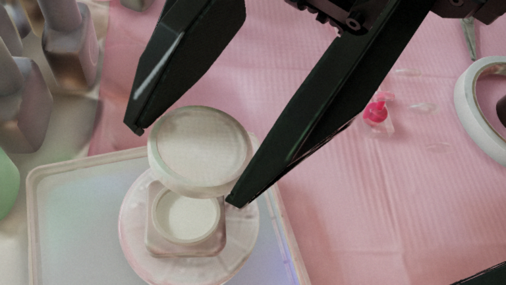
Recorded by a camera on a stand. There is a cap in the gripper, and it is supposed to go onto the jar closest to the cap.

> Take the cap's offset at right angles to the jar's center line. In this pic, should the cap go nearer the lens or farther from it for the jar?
Nearer

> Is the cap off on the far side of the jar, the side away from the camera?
Yes

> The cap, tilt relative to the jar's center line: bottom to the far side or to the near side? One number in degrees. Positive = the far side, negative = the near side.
-4

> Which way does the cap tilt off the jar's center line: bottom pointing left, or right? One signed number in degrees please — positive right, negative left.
-3
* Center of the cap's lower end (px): [199, 154]
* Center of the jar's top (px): [186, 210]
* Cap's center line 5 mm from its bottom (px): [201, 145]
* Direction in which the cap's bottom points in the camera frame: [-0.22, 0.55, 0.80]
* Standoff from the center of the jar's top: 36 mm
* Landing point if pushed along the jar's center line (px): [195, 198]
